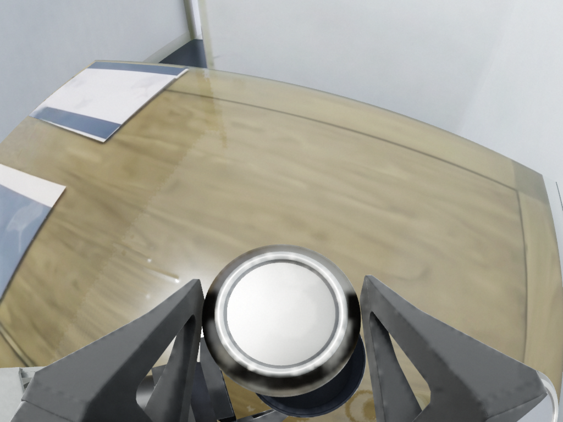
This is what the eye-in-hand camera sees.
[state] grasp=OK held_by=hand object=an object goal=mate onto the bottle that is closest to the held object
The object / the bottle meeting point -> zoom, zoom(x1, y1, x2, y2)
zoom(170, 162, 430, 422)
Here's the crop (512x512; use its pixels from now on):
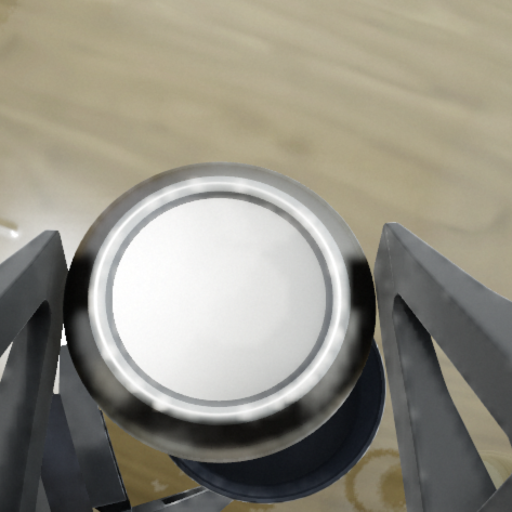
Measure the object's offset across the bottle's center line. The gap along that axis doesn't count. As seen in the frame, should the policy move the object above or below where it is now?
Below
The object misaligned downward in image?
No
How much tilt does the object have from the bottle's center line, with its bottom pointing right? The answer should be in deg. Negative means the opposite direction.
1
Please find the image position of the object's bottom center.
[219, 309]
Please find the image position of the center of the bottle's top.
[268, 386]
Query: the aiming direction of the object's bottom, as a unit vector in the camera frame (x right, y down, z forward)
[0.01, 0.57, 0.82]
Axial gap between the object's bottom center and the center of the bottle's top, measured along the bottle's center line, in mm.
Hard to tell when looking along the axis: roughly 24 to 39 mm. A look from the side would help.
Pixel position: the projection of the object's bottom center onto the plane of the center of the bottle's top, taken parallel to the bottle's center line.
[219, 333]
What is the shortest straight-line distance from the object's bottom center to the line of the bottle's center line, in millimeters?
18.3 mm
